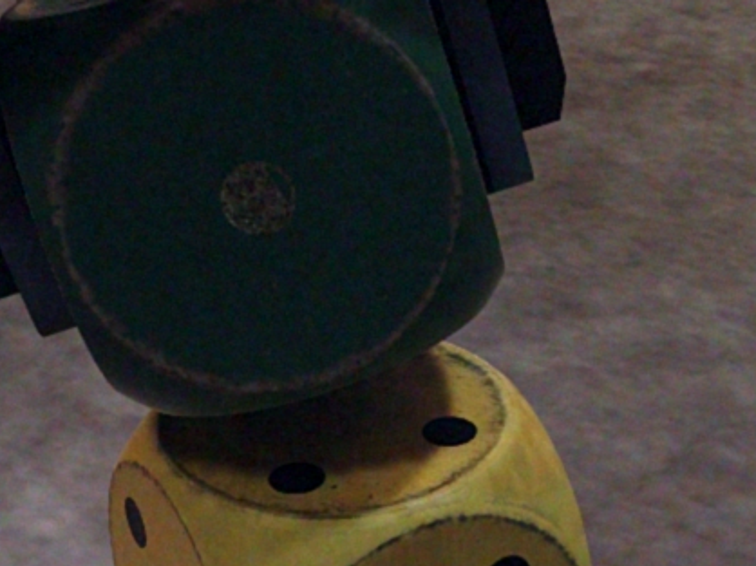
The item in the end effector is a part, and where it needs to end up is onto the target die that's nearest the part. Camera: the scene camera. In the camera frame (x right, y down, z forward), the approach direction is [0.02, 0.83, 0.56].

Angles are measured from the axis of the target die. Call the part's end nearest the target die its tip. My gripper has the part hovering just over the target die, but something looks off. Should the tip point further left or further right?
Further left.
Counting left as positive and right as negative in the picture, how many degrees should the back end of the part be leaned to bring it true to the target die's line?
-15°
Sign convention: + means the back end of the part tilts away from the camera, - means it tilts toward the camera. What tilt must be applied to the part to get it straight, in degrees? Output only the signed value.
-13
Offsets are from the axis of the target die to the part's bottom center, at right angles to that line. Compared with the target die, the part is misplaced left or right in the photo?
Left
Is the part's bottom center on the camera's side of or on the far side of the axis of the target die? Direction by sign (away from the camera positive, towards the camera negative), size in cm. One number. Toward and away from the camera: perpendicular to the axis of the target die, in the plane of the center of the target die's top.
+0.28
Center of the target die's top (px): [337, 415]
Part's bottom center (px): [318, 338]
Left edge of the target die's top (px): [146, 427]
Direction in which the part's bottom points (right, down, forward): [0.29, 0.88, 0.37]
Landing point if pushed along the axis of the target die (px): [322, 405]
